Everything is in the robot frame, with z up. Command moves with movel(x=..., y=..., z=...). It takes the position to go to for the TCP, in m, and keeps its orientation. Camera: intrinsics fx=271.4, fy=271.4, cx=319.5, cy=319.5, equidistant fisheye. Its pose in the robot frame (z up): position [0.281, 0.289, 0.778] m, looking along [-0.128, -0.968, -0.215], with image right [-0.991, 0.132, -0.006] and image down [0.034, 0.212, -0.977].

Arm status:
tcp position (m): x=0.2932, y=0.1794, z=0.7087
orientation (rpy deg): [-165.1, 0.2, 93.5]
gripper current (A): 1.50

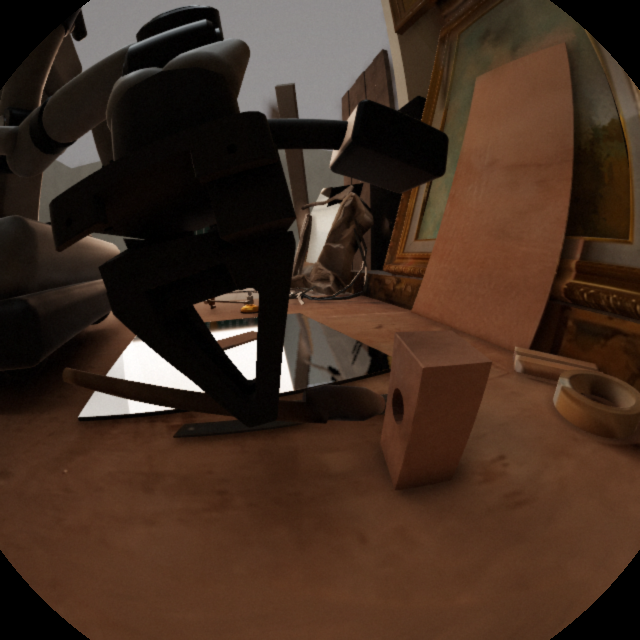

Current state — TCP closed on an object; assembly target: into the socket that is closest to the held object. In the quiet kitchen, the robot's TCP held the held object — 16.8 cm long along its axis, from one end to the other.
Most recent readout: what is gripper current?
1.50 A
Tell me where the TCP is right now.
x=0.2932, y=0.1794, z=0.7087
